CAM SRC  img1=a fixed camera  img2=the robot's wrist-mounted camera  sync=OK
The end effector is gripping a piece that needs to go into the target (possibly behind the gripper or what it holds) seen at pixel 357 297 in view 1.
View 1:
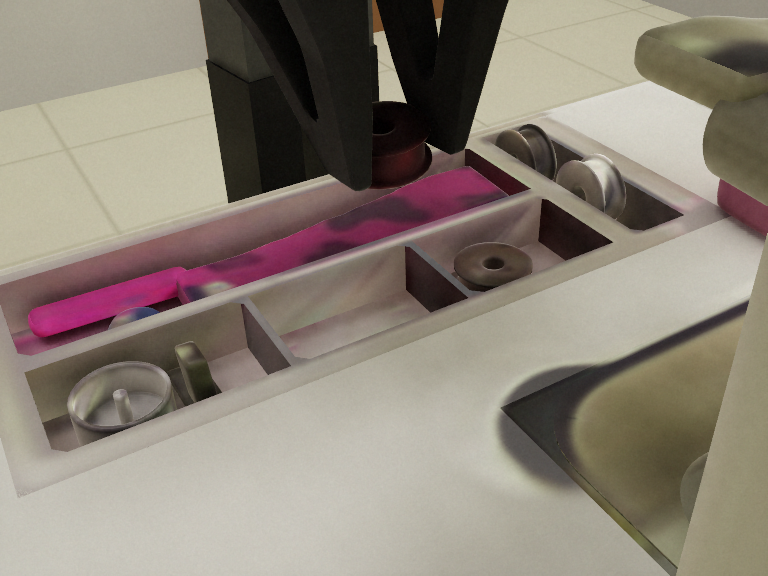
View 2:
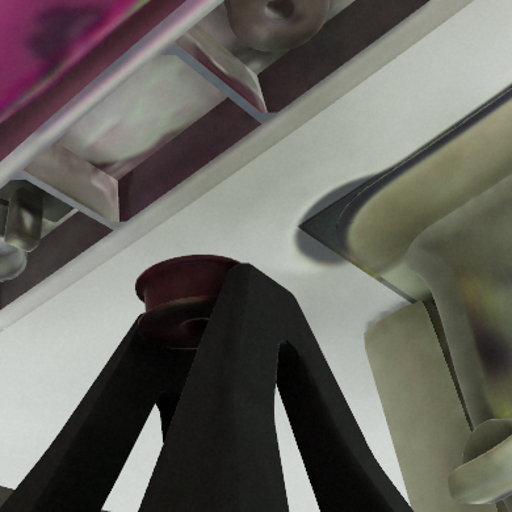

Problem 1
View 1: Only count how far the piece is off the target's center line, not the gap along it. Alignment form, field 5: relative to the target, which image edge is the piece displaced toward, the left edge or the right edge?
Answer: Right edge
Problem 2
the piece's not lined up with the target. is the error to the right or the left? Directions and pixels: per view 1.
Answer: to the right
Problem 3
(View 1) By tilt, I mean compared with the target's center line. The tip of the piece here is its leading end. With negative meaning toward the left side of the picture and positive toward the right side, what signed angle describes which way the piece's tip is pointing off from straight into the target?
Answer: +3°
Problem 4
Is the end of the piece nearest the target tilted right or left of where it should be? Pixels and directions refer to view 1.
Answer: right
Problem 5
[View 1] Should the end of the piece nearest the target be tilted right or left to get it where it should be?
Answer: left
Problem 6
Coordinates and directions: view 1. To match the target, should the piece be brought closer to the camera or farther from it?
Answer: Farther
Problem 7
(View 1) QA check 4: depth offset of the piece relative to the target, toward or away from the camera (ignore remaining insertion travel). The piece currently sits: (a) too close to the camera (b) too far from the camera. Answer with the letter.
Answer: a
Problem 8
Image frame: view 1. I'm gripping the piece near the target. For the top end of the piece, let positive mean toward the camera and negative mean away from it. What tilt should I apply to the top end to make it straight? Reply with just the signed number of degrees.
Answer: -7
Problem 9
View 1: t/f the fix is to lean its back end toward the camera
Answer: false
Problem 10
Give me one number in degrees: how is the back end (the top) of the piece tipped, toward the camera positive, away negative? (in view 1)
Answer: +7°
